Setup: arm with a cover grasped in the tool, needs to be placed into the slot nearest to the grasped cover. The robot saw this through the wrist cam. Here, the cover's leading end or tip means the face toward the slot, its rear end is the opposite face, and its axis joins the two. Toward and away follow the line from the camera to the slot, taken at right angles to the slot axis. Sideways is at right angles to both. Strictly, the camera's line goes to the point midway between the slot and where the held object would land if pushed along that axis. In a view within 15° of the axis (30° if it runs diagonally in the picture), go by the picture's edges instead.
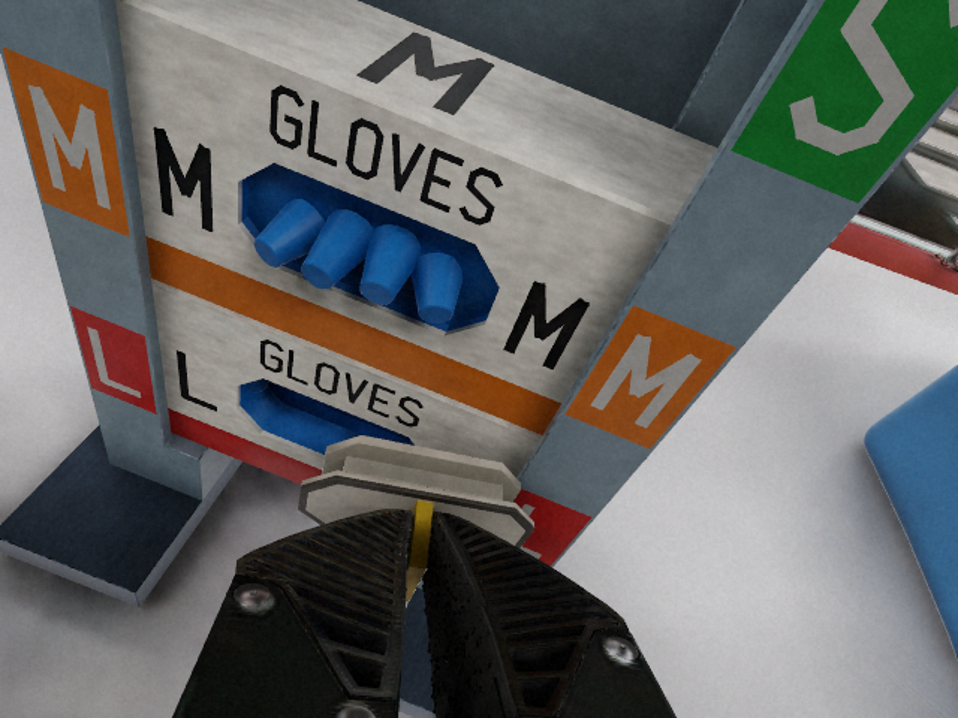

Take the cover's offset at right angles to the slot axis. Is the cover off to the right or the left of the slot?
It's off to the right.
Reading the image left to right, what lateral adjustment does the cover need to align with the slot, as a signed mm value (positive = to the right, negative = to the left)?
-27.2 mm
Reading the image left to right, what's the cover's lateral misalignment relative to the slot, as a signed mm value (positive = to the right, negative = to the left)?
+27.2 mm
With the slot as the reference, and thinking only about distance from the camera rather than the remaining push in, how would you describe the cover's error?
Closer to the camera than the target
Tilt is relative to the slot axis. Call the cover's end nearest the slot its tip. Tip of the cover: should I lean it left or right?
Right.
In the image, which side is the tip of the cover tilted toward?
Left
